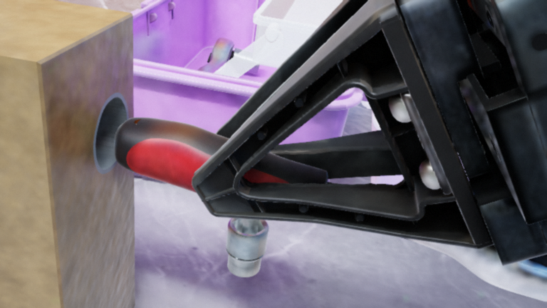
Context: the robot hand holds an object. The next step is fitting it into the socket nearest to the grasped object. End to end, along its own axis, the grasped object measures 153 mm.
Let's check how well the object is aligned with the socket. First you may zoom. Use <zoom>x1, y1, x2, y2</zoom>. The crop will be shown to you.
<zoom>80, 10, 340, 270</zoom>
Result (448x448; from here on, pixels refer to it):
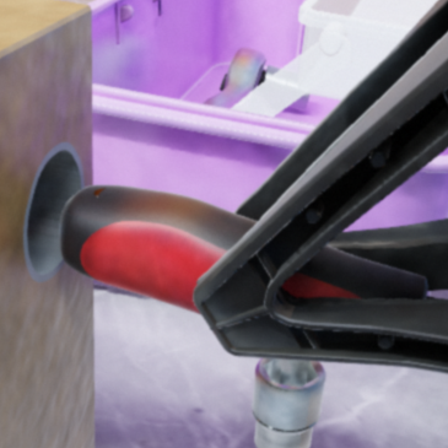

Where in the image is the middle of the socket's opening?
(56, 213)

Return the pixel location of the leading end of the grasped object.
(66, 219)

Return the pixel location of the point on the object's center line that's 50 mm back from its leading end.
(322, 293)

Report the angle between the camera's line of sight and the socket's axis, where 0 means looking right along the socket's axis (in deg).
68 degrees

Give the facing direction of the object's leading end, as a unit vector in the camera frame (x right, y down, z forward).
[-0.96, -0.28, 0.04]

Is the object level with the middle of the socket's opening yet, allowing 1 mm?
Yes

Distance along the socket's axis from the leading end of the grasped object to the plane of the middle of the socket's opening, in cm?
0.09 cm

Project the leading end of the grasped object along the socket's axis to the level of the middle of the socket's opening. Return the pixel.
(62, 218)

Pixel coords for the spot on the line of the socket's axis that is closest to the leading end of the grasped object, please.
(60, 213)

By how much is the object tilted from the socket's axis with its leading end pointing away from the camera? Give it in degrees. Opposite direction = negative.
-3

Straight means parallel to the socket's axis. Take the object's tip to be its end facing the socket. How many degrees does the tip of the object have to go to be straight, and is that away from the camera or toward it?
3°, away from the camera

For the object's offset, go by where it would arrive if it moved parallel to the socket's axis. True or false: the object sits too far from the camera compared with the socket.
True

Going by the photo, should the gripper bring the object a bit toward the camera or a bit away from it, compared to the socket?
A bit toward the camera, 3.2 mm.

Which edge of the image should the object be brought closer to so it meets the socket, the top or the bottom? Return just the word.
top

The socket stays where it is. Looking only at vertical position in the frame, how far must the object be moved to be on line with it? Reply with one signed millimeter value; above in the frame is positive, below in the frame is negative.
+0.8 mm

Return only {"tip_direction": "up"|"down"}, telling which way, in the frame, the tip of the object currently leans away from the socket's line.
{"tip_direction": "up"}

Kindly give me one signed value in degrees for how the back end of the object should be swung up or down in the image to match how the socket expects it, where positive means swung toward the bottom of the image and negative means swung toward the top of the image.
-6°
